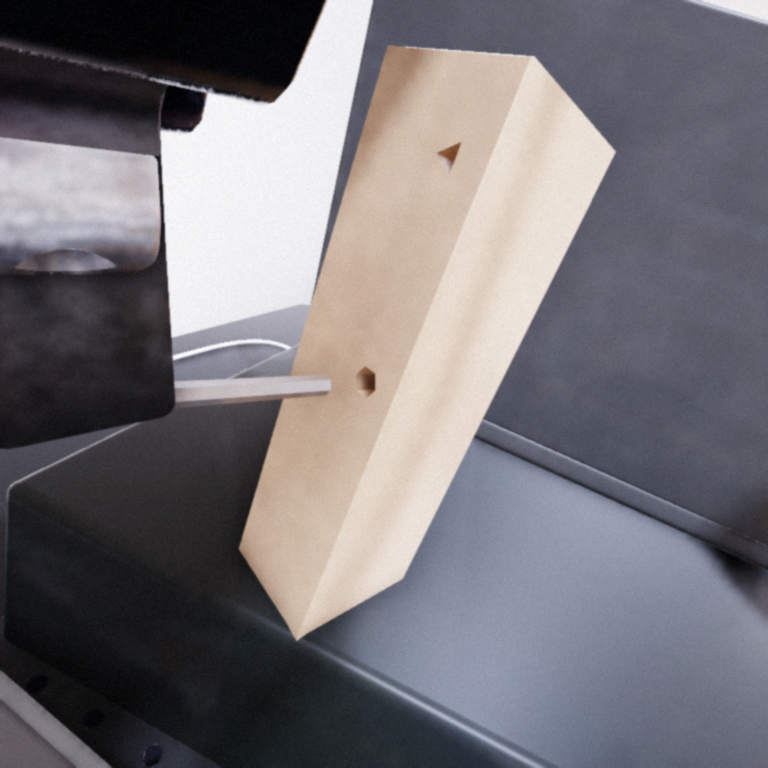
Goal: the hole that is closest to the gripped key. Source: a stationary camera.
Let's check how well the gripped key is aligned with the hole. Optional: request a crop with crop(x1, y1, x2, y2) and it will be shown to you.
crop(150, 250, 440, 540)
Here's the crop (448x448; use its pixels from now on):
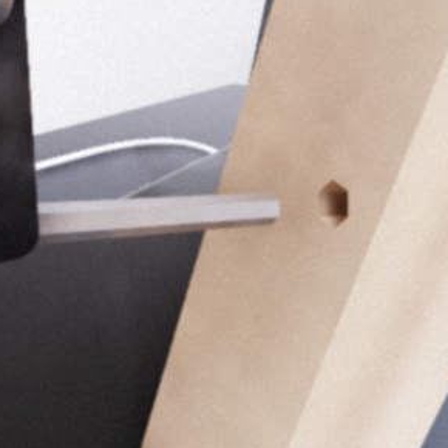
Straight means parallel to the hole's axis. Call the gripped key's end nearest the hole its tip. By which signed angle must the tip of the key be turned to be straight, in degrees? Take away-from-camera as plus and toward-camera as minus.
+6°
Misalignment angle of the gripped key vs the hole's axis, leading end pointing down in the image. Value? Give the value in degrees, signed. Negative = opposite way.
0
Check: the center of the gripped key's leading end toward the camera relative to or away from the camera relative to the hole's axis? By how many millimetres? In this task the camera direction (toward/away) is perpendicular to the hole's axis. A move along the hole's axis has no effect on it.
Toward, 3.7 mm
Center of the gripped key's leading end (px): (271, 208)
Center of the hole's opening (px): (332, 204)
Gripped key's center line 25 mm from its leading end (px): (84, 220)
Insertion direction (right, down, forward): [0.68, -0.04, 0.73]
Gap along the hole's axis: 15.4 mm
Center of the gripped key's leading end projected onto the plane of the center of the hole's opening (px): (349, 204)
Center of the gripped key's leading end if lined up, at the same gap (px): (254, 209)
